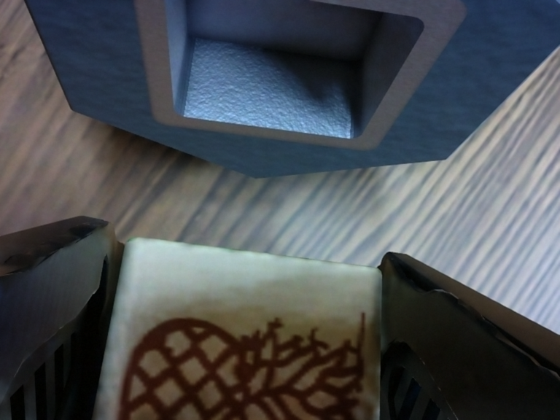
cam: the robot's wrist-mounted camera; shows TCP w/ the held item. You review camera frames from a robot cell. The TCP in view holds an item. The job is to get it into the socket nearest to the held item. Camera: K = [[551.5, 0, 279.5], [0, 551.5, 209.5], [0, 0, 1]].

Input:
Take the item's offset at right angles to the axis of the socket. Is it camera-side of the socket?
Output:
Yes.

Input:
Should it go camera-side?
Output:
No.

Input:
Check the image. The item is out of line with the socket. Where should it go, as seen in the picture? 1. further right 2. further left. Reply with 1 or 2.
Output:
1

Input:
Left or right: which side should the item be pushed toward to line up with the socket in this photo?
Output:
right
